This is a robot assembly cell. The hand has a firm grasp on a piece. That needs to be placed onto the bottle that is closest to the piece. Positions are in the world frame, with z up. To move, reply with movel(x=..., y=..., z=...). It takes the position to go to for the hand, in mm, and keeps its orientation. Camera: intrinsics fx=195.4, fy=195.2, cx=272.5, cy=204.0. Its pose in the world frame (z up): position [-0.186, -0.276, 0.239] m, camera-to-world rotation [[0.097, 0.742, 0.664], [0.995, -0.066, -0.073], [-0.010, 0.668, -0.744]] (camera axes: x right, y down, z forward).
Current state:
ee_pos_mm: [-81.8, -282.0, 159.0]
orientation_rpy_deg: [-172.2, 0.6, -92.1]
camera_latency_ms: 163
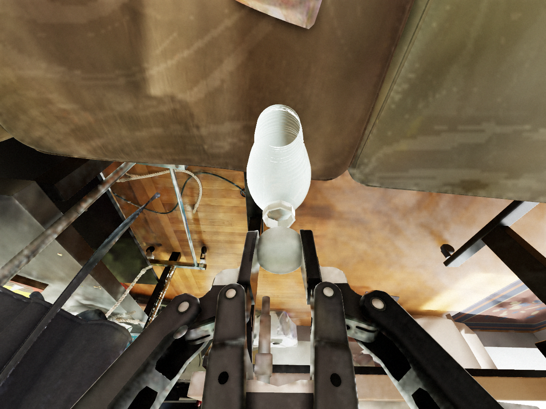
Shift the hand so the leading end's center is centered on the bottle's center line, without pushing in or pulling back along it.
movel(x=-80.1, y=-282.8, z=159.0)
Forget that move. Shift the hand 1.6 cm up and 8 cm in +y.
movel(x=-81.8, y=-202.0, z=175.0)
